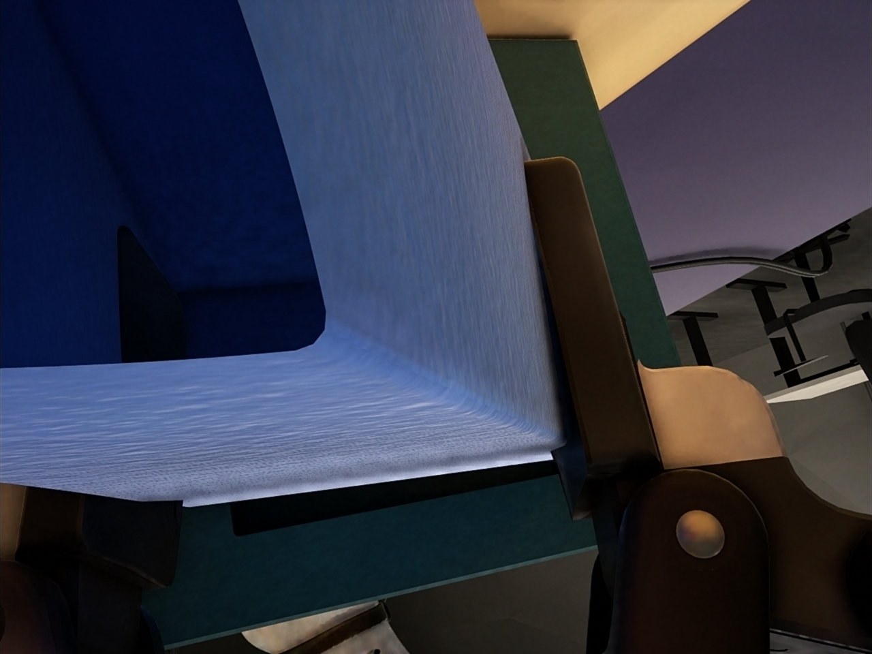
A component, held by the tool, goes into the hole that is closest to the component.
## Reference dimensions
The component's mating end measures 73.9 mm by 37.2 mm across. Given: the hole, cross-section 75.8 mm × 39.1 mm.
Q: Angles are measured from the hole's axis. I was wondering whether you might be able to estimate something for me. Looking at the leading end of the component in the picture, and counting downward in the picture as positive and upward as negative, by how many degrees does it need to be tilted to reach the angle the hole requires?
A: +7°
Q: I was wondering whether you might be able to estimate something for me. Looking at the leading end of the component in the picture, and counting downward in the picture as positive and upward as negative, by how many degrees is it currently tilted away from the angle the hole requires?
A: -7°
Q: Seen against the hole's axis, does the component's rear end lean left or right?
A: left
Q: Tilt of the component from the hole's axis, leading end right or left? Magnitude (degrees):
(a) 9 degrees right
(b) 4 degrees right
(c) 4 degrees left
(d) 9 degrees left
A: b
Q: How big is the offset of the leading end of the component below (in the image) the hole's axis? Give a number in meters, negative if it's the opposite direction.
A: -0.0007
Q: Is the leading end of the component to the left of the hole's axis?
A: yes
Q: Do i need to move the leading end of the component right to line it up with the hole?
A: yes
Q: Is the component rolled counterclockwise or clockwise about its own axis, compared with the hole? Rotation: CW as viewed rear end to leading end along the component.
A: clockwise
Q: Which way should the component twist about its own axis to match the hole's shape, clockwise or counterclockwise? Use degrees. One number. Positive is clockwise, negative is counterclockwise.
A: -3
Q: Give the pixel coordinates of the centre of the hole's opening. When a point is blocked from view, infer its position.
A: [423, 394]
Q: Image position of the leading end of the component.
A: [392, 375]
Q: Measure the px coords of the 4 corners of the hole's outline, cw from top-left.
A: [205, 321], [570, 283], [622, 462], [234, 537]
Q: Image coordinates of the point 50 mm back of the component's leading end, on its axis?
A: [453, 300]
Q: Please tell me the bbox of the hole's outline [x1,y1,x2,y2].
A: [205, 283, 622, 537]
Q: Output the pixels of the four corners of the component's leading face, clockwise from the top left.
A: [171, 291], [566, 264], [600, 454], [184, 508]
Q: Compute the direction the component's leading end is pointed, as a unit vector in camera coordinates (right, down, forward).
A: [-0.20, 0.24, 0.95]
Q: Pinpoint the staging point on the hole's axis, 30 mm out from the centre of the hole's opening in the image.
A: [471, 343]
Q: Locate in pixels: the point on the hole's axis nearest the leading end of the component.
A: [434, 382]
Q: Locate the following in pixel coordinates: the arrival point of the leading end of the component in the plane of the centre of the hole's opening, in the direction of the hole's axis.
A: [382, 388]
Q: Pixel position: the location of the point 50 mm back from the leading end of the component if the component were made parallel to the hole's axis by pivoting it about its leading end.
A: [481, 256]
